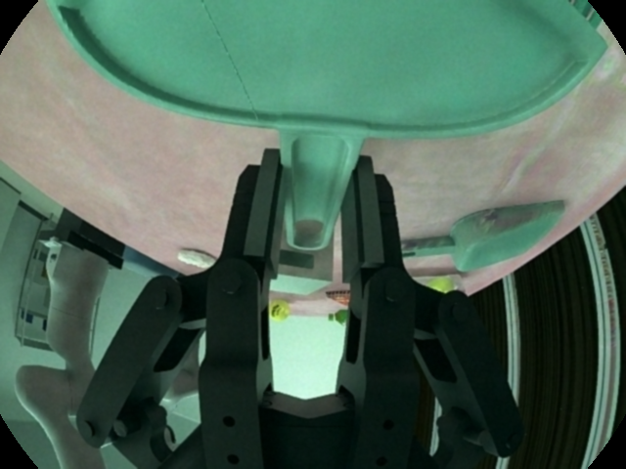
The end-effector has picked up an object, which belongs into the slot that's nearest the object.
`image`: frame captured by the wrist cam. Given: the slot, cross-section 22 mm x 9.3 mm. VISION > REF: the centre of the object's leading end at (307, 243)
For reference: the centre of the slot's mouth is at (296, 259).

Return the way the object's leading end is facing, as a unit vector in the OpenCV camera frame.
[-0.07, 0.42, 0.91]
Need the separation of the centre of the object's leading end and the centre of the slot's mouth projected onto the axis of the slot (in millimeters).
20.3 mm
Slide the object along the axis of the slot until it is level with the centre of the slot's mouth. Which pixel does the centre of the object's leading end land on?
(297, 254)
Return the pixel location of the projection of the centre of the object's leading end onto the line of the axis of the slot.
(306, 248)
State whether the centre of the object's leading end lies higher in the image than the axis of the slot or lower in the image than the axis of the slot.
higher
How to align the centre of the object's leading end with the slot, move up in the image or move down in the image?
down
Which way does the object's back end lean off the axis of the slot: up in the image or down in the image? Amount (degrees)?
up, 2 degrees
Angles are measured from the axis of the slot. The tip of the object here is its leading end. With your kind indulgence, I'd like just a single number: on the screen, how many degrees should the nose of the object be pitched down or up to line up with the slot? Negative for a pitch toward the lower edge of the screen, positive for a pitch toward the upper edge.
+2°
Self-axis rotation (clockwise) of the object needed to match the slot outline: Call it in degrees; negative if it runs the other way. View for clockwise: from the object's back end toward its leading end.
+1
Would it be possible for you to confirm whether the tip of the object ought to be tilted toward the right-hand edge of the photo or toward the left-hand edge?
It ought to be tilted toward the left-hand edge.
